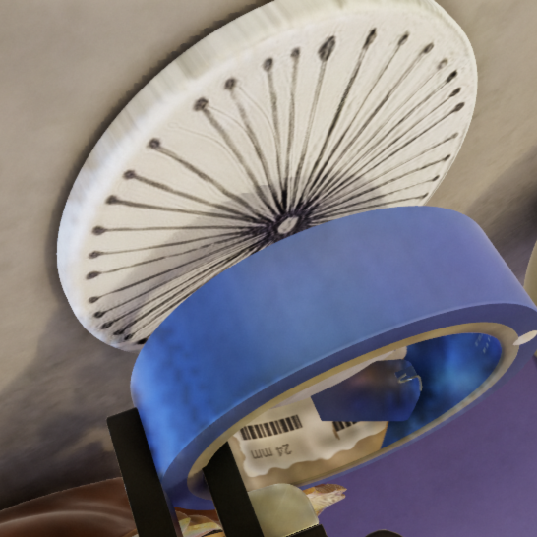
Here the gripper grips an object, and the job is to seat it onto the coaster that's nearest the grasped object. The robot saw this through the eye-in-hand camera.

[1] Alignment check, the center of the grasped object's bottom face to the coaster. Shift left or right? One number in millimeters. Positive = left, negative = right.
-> -10.1
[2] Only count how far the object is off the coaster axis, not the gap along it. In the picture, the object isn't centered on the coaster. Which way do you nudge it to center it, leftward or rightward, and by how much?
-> Rightward, 10.1 mm
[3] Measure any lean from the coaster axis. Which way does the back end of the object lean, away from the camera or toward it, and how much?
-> Toward the camera, 6 degrees.
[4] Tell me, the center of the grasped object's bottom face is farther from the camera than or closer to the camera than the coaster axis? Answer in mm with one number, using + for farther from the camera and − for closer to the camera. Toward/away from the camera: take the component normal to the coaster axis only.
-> 19.0
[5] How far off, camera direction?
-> 19.0 mm too far from the camera.
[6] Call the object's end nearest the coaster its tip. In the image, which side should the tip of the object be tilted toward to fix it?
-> Left
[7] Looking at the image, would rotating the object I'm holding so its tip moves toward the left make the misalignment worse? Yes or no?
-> No
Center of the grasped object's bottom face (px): (313, 342)
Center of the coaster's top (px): (287, 227)
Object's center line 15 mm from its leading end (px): (338, 393)
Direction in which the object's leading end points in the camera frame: [-0.36, -0.83, 0.43]
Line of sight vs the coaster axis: 61°
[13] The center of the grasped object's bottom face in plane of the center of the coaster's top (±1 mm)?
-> No
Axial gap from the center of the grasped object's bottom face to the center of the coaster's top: 21.0 mm
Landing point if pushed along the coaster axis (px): (273, 279)
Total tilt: 9°
